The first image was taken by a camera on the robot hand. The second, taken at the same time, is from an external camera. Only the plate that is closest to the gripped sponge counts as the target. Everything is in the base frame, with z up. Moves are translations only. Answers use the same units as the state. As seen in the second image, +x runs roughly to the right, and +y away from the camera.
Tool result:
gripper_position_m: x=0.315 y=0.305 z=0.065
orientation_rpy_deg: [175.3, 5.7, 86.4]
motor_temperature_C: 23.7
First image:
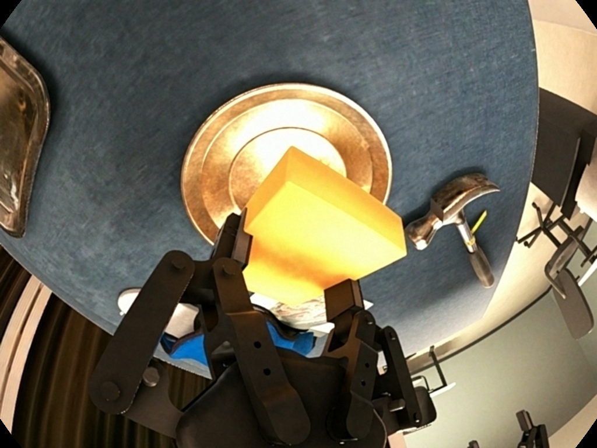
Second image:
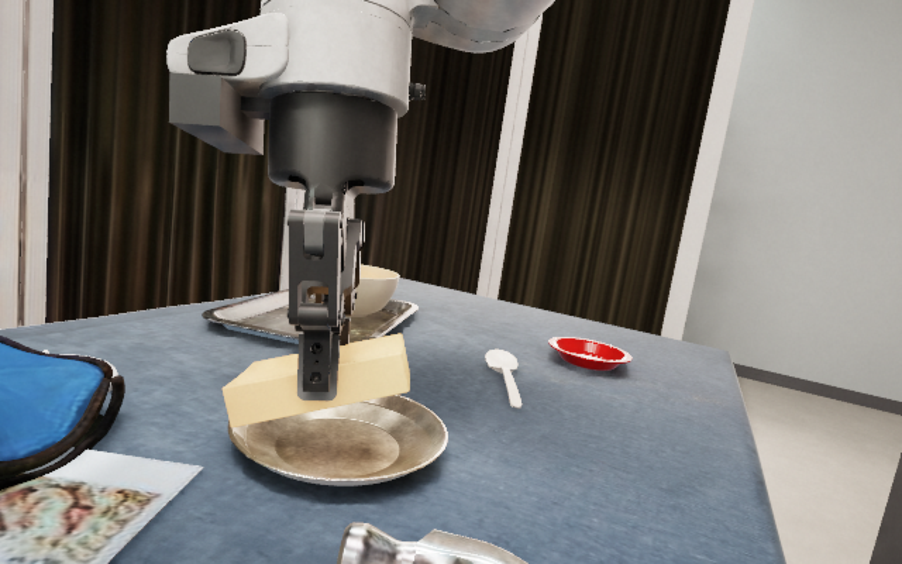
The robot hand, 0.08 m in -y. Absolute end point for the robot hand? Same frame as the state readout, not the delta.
x=0.315 y=0.225 z=0.065
